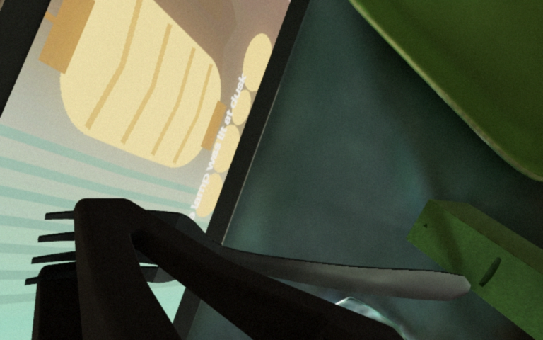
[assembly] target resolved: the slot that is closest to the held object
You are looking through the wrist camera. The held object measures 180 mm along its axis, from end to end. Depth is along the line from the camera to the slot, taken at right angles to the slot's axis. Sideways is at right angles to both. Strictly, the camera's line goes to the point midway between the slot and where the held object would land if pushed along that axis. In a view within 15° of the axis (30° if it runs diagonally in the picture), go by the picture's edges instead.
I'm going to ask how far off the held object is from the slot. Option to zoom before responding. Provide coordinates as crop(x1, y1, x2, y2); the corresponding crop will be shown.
crop(390, 210, 520, 340)
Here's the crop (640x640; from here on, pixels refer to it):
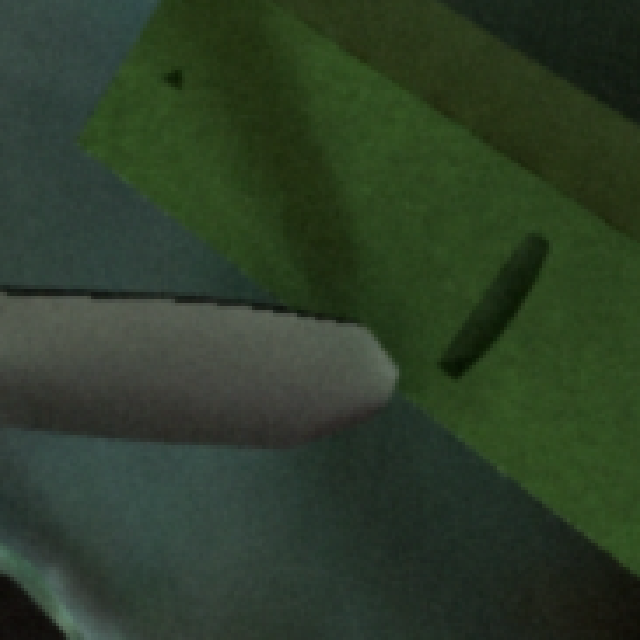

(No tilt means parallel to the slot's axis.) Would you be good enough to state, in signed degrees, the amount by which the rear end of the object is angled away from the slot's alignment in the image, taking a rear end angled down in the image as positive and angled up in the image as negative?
-10.5°

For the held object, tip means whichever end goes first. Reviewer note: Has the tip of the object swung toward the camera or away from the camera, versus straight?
The tip has swung 7.9° toward the camera.

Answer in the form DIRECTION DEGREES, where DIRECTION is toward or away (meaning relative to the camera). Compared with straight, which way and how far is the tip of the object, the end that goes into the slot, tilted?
toward 7.9

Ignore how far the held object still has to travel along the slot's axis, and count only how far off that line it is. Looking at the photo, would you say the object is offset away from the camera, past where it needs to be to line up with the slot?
Yes

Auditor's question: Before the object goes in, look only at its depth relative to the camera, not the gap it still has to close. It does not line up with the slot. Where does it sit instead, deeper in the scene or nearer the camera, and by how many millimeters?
Deeper in the scene, 11 mm

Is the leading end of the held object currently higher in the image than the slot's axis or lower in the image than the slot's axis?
lower

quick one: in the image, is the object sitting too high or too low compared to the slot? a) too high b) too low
b

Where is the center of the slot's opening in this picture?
(496, 308)

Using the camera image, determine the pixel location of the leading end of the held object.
(381, 394)

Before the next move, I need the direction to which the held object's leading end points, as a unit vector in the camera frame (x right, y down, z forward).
[0.83, 0.22, 0.51]

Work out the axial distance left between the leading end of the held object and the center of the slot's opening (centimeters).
0.3

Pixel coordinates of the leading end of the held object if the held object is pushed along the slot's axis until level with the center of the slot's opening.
(396, 391)

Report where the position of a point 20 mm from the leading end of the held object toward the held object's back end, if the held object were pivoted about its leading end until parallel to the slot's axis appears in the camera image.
(284, 414)
